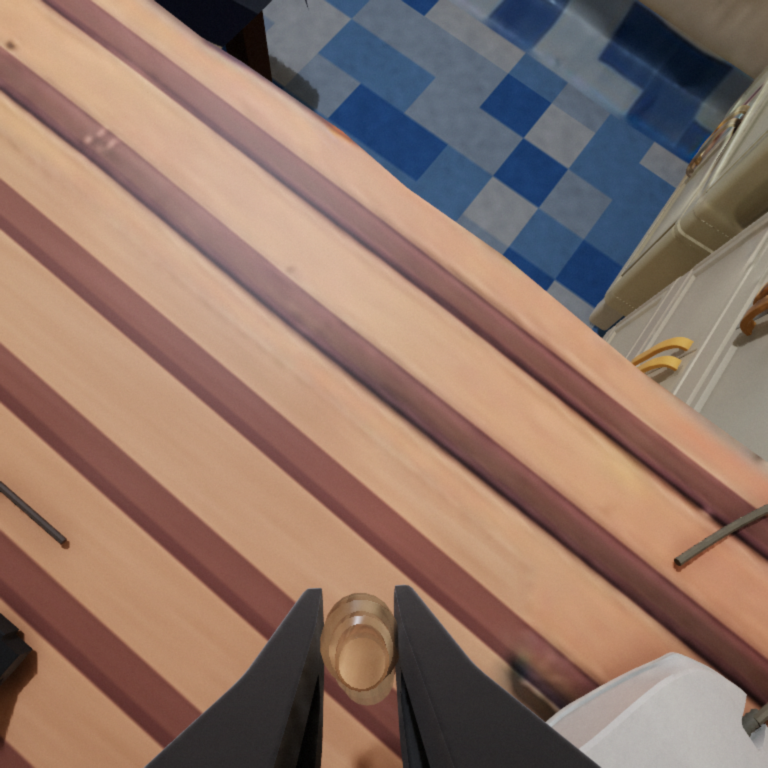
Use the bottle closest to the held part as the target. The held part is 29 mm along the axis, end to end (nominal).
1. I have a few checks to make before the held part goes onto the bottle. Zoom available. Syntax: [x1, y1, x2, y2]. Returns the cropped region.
[270, 530, 500, 760]
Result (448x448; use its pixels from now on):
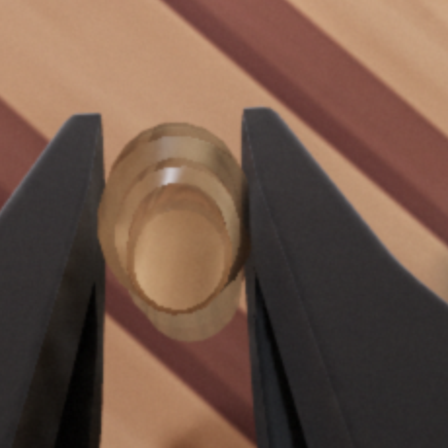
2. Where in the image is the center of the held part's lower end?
(175, 196)
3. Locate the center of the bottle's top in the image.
(191, 285)
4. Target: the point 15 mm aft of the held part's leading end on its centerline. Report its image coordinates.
(176, 224)
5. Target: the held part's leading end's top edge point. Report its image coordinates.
(176, 121)
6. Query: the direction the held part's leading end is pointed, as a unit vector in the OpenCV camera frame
[-0.05, 0.26, 0.96]
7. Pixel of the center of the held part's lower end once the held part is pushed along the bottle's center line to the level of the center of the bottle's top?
(173, 187)
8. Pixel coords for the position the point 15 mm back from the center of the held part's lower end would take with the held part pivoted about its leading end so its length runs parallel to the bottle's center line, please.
(183, 229)
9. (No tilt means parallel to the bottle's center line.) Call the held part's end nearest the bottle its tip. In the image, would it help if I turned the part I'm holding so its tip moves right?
No
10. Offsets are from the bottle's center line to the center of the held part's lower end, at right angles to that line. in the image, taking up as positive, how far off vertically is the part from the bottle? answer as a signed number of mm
+9.3 mm
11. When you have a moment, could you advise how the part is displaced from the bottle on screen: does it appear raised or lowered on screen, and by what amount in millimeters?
Raised, 9.3 mm
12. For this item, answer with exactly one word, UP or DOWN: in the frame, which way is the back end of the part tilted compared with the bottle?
UP
